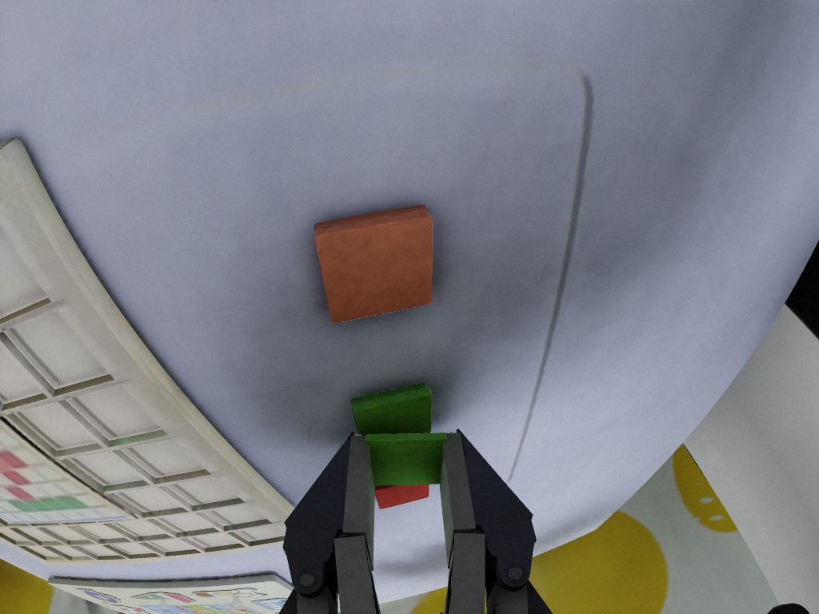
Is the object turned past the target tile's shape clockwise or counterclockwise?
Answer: clockwise

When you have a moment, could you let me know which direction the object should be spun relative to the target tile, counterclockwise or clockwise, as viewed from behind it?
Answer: Counterclockwise

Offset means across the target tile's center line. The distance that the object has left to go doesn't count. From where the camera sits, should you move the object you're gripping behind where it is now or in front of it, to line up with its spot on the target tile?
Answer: In front

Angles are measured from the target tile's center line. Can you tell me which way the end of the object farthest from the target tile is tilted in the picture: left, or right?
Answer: Left

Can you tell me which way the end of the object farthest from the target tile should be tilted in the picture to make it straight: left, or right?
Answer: Right

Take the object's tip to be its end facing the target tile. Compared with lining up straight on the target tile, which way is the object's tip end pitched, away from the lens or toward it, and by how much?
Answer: Away from the lens, 13°
